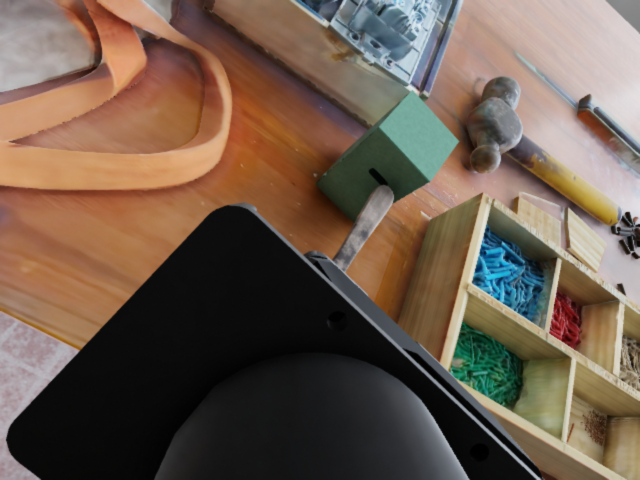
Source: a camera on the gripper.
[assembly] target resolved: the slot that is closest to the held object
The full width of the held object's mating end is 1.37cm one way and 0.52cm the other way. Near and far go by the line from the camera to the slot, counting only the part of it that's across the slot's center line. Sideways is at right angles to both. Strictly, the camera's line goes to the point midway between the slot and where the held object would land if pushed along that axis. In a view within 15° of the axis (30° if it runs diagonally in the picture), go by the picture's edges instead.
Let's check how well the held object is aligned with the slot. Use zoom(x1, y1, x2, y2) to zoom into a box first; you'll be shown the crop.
zoom(320, 150, 440, 270)
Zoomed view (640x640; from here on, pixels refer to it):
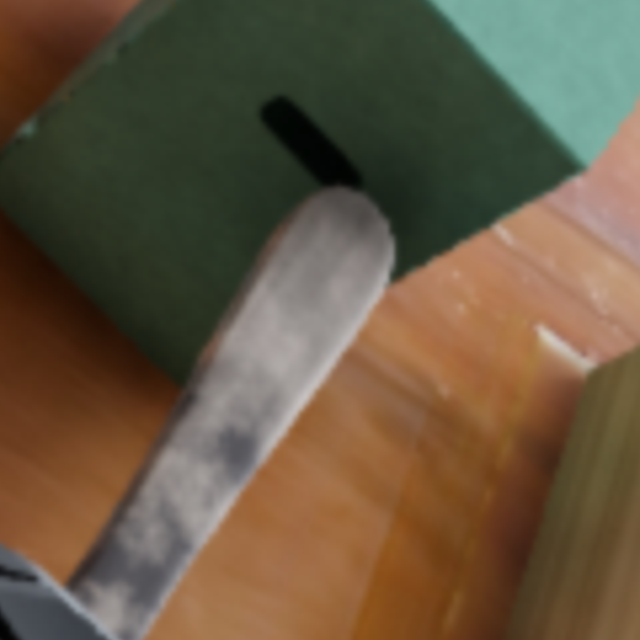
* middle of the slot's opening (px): [311, 148]
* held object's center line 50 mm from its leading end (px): [201, 460]
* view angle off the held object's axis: 36 degrees
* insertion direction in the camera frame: [0.55, -0.67, 0.50]
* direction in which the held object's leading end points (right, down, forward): [0.43, -0.59, 0.69]
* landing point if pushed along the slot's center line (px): [374, 194]
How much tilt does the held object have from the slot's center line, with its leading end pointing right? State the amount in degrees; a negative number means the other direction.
-3
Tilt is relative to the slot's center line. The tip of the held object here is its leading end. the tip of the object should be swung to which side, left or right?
right
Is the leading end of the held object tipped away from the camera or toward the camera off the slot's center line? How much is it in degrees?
away, 13 degrees
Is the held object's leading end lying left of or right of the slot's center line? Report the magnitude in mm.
right, 9.1 mm
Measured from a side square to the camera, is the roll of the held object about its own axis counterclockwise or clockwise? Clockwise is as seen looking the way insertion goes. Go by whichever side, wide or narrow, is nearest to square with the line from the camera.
clockwise
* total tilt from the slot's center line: 14 degrees
